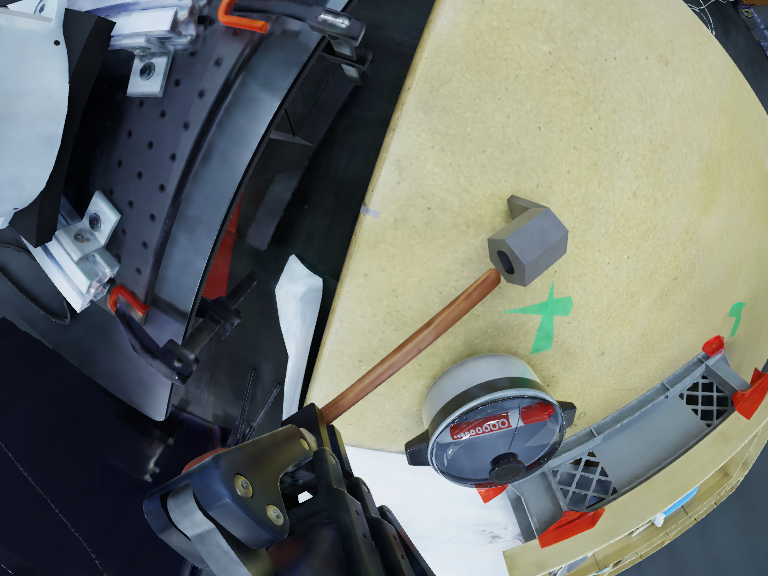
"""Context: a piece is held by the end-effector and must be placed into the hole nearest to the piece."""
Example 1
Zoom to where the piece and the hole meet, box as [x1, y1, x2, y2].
[450, 240, 550, 340]
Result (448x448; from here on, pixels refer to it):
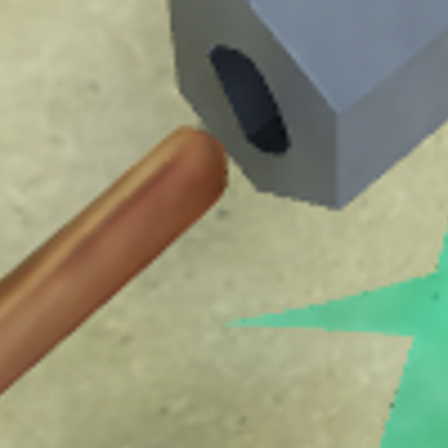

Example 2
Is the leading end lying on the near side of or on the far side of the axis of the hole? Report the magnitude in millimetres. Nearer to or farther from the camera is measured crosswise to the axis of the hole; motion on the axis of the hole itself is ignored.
4 mm to the far side

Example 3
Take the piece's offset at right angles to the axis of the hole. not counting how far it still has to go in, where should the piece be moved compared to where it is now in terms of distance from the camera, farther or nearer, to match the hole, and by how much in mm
nearer, 4 mm

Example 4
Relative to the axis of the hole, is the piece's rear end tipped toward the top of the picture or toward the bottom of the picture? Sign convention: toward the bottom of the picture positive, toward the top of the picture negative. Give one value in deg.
5

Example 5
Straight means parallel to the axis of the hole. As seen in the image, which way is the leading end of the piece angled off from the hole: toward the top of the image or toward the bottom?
top

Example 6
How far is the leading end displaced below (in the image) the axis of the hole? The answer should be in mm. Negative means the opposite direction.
2

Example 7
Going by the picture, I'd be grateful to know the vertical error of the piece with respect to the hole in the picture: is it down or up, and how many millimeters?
Down, 2 mm
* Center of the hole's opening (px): (251, 101)
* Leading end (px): (219, 145)
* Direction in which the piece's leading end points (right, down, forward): [0.77, -0.58, 0.27]
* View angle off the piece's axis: 57°
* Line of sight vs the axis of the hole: 62°
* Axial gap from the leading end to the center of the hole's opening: 6 mm
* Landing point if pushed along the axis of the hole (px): (250, 121)
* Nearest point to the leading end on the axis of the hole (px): (220, 125)
